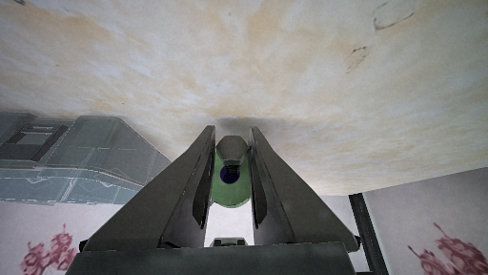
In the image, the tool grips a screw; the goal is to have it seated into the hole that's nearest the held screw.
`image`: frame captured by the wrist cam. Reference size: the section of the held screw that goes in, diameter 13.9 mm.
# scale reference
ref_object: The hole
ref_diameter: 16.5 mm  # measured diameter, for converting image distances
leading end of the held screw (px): (233, 167)
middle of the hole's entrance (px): (229, 173)
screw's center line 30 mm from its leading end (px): (232, 149)
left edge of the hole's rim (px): (220, 175)
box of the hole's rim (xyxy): [220, 164, 239, 183]
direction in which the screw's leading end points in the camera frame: [-0.04, 0.60, 0.80]

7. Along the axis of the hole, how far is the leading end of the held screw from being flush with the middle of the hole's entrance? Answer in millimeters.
Hard to tell at this size: probably 0 to 14 mm. A closer look would help.
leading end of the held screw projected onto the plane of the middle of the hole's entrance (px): (233, 167)
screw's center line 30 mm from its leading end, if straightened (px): (231, 154)
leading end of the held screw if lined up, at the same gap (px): (229, 173)

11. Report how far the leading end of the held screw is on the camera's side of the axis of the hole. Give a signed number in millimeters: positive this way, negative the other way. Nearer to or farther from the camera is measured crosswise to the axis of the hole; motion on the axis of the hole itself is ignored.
-4.6

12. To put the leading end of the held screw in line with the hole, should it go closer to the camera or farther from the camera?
closer

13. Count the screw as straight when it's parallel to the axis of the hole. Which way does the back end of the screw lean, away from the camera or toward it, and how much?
Away from the camera, 8 degrees.

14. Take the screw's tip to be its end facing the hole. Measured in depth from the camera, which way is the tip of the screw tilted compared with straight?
Toward the camera

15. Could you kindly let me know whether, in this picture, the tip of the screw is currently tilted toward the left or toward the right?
The tip is tilted toward the left.

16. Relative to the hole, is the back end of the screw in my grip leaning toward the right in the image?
Yes

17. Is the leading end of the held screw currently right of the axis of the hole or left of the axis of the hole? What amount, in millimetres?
right, 4.4 mm

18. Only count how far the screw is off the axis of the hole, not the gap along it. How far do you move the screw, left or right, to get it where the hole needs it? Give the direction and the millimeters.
4.4 mm left
